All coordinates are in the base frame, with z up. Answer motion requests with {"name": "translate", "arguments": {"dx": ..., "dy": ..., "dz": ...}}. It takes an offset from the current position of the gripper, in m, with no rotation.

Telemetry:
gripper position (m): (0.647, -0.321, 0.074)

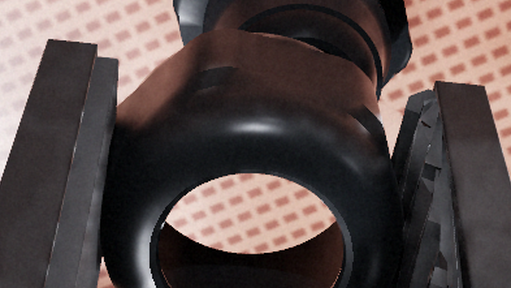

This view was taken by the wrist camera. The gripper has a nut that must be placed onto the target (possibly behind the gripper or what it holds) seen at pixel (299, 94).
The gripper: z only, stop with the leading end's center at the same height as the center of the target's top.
{"name": "translate", "arguments": {"dx": 0.000, "dy": 0.000, "dz": -0.018}}
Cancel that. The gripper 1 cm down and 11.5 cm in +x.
{"name": "translate", "arguments": {"dx": 0.115, "dy": 0.000, "dz": -0.010}}
